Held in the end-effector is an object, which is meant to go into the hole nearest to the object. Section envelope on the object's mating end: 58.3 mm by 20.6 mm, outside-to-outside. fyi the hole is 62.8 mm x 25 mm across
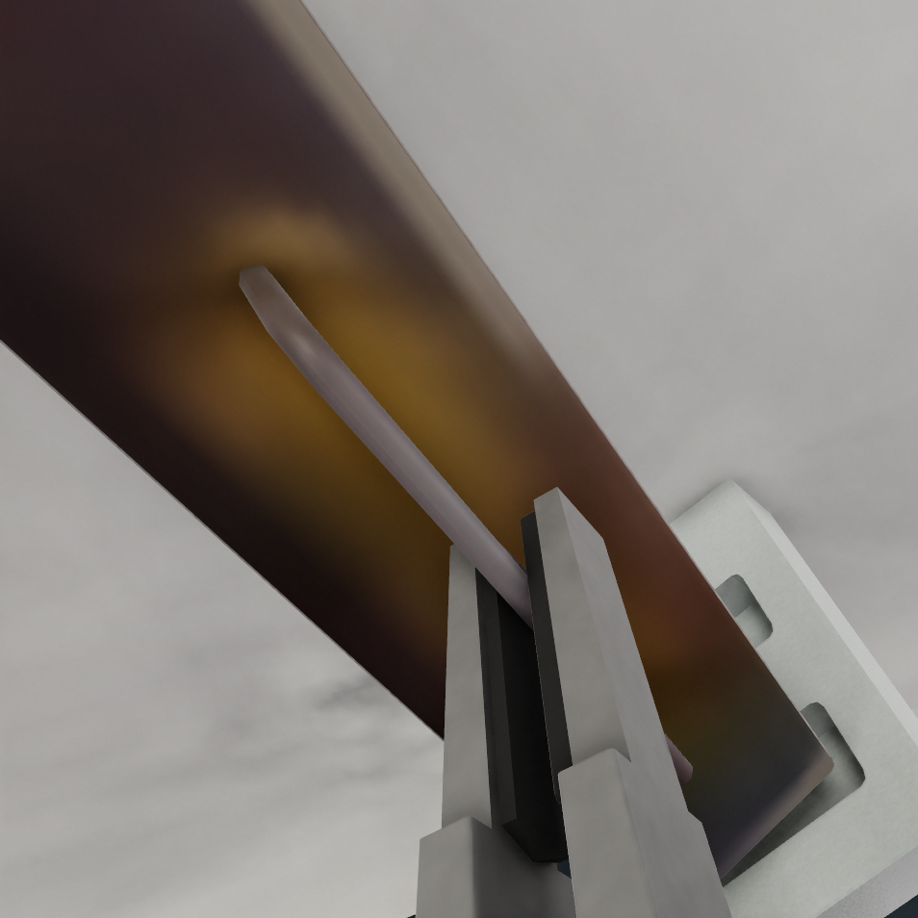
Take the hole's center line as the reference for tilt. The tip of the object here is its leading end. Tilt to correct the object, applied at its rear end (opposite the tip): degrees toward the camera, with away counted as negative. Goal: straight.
2°
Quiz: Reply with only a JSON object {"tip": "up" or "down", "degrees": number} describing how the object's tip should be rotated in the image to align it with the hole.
{"tip": "up", "degrees": 17}
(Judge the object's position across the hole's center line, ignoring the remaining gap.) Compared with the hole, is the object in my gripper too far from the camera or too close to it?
It's too close to the camera.
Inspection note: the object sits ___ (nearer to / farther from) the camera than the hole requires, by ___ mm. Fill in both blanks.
Nearer to, 3.3 mm
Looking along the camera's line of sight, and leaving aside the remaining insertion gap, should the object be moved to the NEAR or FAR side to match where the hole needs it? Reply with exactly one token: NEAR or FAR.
FAR
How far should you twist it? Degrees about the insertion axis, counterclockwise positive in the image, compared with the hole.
-16
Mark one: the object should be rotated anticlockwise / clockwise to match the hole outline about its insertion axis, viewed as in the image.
clockwise
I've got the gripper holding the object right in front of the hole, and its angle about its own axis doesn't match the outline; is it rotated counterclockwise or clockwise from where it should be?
It's rotated 16° counterclockwise from where it should be.
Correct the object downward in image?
No
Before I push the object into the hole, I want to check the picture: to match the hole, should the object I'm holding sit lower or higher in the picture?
higher
